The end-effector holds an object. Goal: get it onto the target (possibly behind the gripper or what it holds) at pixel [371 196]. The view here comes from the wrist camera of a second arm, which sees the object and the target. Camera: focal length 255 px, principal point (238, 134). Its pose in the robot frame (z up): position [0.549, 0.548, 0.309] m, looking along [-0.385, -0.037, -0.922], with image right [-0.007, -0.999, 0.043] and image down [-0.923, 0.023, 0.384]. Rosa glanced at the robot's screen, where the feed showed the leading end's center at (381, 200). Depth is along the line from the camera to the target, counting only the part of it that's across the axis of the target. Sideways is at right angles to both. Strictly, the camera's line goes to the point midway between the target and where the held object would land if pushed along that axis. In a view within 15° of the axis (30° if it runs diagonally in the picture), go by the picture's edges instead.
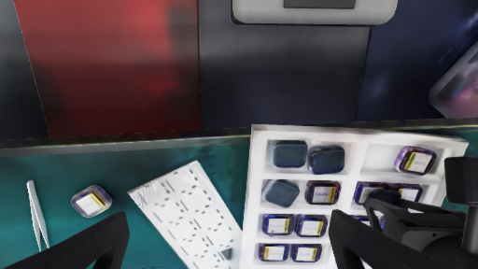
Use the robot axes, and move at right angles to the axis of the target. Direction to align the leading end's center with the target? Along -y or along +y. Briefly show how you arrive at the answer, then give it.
Move right ≈ -6.6 mm, along [0.68, -0.73, 0.00]
Move to the far side ≈ -13.0 mm, along [-0.73, -0.68, 0.00]
y: -6.6 × -0.73 + -13.0 × -0.68 = 13.7 mm
Final answer: +y

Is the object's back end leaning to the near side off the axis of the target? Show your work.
If it were straight, the object would be seen about 47° from end-on
It's seen about 52° from end-on
Its back end leans 52 - 47 = 5° to the far side, so its leading end points to the near side
Final answer: no

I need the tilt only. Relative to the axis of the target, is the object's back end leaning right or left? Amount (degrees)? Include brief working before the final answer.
Leading end at (381, 200)
10 mm back along its center line: (385, 205)
If it were straight, that would be at (386, 205)
The difference has a component of 0.7 px left
At about 0.77 px/mm, that's 0.7 / 0.77 = 0.9 mm
Its back end leans asin(0.9 / 10) = 5° that way, so its leading end points right
Final answer: 5 degrees left

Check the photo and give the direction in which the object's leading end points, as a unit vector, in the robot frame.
[0.13, -0.01, -0.99]

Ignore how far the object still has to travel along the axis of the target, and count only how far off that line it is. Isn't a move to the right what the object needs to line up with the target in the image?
No

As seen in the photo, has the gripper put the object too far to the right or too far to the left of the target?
It has put it too far to the right.

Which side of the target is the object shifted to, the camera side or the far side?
The far side, 13.0 mm.

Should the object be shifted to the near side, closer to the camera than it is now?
Yes

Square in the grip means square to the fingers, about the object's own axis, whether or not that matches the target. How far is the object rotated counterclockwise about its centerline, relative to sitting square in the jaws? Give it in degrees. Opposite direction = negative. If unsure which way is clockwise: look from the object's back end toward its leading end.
-7

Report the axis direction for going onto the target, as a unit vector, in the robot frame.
[0.00, 0.00, -1.00]

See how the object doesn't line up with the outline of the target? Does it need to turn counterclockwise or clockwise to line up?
counterclockwise

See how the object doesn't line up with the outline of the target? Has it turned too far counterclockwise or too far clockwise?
clockwise

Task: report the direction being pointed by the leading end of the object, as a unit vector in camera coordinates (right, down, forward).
[-0.03, -0.50, 0.87]

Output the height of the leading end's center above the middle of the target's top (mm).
3.6

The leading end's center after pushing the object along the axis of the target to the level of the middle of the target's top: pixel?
(380, 198)
